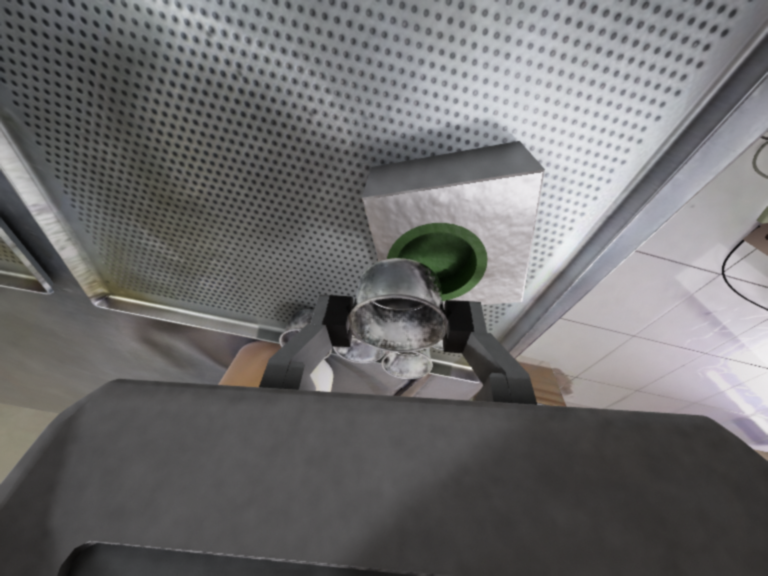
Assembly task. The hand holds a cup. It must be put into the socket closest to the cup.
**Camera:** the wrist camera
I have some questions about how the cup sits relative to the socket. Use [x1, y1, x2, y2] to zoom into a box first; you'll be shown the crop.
[290, 170, 550, 430]
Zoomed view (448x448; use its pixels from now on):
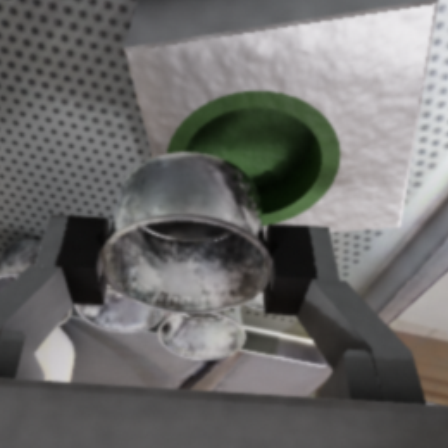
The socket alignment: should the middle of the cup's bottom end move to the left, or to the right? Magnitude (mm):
right, 18.1 mm
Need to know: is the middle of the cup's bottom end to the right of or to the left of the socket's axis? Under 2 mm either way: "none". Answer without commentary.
left
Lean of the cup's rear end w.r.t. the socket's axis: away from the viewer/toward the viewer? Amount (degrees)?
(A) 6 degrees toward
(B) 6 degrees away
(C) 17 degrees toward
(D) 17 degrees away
B
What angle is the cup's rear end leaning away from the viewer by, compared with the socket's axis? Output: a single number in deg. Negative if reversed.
+6
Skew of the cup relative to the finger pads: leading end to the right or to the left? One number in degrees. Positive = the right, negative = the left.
0
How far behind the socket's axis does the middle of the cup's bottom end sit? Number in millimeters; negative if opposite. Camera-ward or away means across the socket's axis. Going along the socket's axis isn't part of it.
-1.8
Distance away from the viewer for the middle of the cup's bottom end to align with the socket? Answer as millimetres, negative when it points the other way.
+1.8
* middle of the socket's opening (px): [250, 166]
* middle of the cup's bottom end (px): [188, 200]
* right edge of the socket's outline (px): [321, 165]
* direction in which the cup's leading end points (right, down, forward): [0.07, -0.75, 0.66]
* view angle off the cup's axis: 48 degrees
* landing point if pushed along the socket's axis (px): [190, 163]
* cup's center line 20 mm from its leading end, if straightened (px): [185, 254]
